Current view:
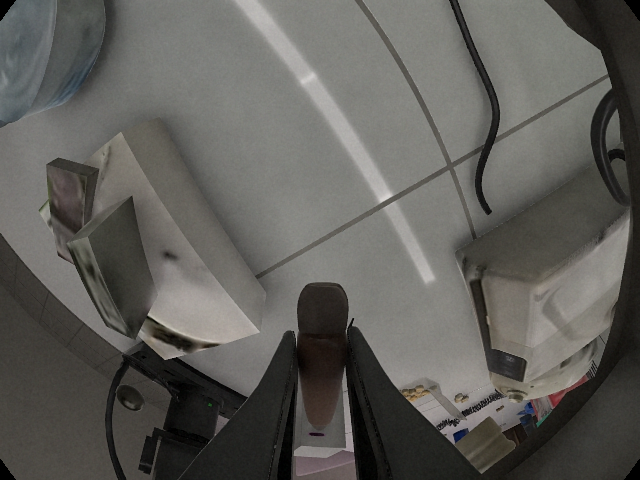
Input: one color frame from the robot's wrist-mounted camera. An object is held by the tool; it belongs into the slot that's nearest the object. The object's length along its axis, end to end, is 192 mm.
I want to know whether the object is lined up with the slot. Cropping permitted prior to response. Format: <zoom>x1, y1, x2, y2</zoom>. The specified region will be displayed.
<zoom>270, 380, 370, 480</zoom>
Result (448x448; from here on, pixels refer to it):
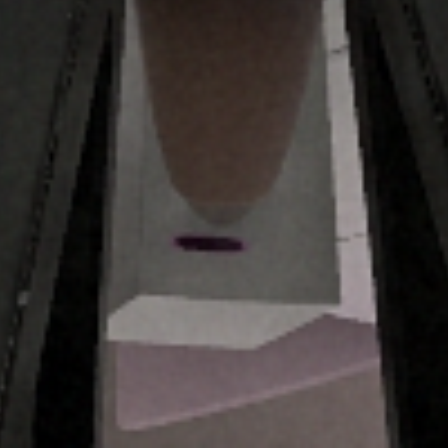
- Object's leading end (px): (221, 224)
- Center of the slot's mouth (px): (209, 244)
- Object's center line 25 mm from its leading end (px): (222, 200)
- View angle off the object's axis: 10.7°
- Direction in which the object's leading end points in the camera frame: [-0.01, 0.78, 0.62]
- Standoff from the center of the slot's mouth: 5 mm
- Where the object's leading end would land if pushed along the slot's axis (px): (213, 231)

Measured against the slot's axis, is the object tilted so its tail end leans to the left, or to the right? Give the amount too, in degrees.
Left, 17.1°

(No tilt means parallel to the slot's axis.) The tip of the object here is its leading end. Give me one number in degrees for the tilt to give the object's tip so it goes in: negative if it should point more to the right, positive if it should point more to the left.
+17.1°

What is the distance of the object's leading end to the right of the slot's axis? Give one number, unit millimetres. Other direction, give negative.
1

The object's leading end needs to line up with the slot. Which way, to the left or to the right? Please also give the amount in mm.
Left, 1 mm

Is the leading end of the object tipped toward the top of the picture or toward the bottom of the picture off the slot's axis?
Up

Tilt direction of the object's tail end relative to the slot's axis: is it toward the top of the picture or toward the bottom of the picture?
Down

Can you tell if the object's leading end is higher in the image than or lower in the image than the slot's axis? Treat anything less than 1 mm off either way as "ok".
Higher

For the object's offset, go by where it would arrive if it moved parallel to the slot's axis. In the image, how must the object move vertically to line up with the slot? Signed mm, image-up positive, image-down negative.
-3 mm
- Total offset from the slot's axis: 3 mm
